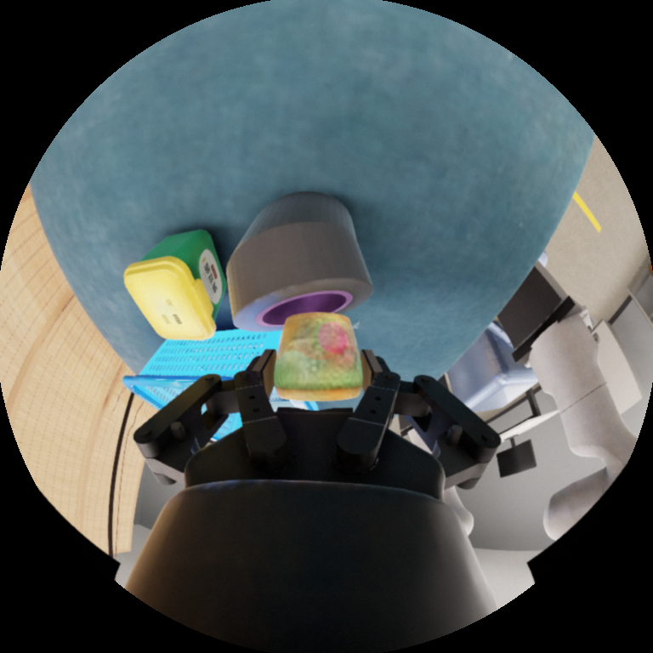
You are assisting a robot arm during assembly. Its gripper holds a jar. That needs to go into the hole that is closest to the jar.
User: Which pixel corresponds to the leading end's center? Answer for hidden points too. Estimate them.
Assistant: (317, 319)
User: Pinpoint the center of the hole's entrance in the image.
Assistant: (304, 311)
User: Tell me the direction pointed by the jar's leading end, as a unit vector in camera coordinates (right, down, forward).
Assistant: [-0.01, -0.98, 0.18]
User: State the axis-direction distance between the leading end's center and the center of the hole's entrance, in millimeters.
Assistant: 7.4
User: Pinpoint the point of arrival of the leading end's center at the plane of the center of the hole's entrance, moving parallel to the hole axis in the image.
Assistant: (315, 309)
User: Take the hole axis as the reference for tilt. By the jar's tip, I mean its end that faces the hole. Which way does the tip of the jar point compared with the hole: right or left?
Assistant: Right
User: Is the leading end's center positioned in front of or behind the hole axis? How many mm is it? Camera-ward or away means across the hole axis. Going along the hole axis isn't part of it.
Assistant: Can't tell exactly from this view: somewhere between 4.0 mm in front and 8.0 mm behind. A closer look or another angle would help.
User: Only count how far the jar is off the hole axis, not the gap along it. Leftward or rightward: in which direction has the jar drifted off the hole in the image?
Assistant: Rightward
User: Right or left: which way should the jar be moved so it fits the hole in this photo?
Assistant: left
